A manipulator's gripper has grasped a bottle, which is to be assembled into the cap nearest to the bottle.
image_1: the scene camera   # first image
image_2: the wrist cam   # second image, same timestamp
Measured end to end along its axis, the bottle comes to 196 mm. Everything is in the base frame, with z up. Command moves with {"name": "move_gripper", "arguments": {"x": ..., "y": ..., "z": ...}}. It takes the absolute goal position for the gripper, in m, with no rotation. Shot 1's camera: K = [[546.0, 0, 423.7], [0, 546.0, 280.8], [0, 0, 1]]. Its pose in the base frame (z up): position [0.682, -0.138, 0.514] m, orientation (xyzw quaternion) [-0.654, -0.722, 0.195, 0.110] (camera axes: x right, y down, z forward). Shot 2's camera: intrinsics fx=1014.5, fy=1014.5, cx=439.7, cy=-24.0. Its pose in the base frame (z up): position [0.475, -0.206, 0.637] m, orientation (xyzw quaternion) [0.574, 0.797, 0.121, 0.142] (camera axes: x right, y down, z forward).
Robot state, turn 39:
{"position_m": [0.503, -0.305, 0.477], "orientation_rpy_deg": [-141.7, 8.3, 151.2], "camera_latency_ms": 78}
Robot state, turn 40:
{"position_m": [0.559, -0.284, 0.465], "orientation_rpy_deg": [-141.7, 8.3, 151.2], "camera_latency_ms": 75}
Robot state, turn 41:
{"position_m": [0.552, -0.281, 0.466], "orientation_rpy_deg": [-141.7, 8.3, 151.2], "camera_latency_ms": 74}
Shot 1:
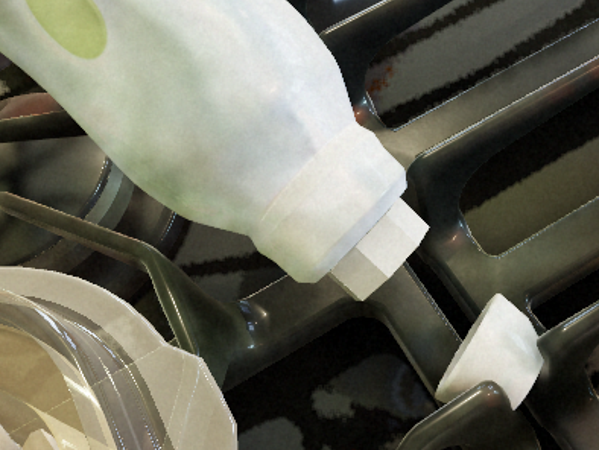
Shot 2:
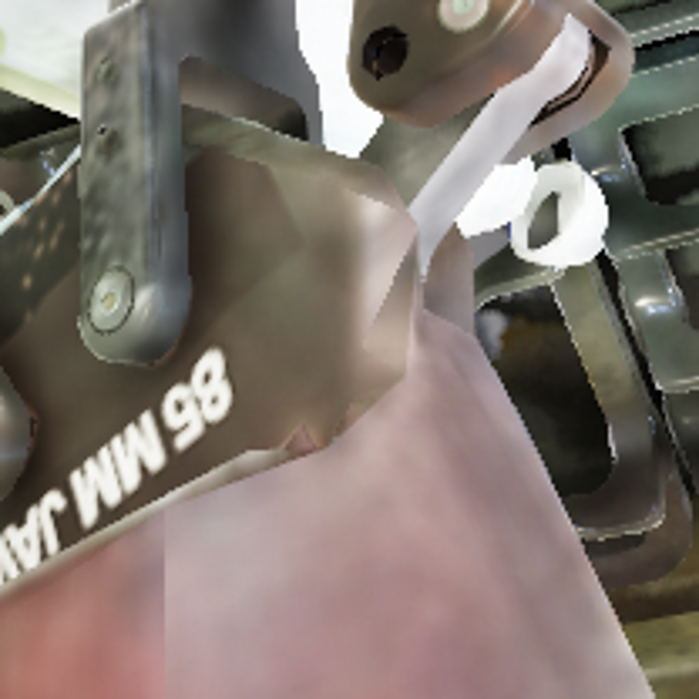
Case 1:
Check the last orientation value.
[-141.7, 8.3, 151.2]

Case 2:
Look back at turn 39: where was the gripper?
[0.503, -0.305, 0.477]
